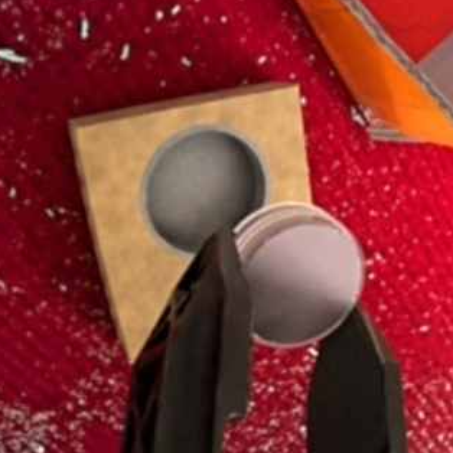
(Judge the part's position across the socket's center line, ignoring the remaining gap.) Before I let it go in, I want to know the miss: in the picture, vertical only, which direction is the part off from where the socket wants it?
Down
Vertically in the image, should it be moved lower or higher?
Higher
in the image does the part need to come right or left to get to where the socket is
left
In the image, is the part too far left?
No
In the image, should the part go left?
Yes
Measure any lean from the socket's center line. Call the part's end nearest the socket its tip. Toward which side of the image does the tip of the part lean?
Right
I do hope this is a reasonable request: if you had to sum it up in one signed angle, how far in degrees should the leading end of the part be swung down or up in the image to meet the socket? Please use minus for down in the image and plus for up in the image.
-4°
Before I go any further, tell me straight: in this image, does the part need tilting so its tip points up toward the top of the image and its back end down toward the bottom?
No
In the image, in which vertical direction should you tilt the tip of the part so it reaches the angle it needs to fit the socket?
Down
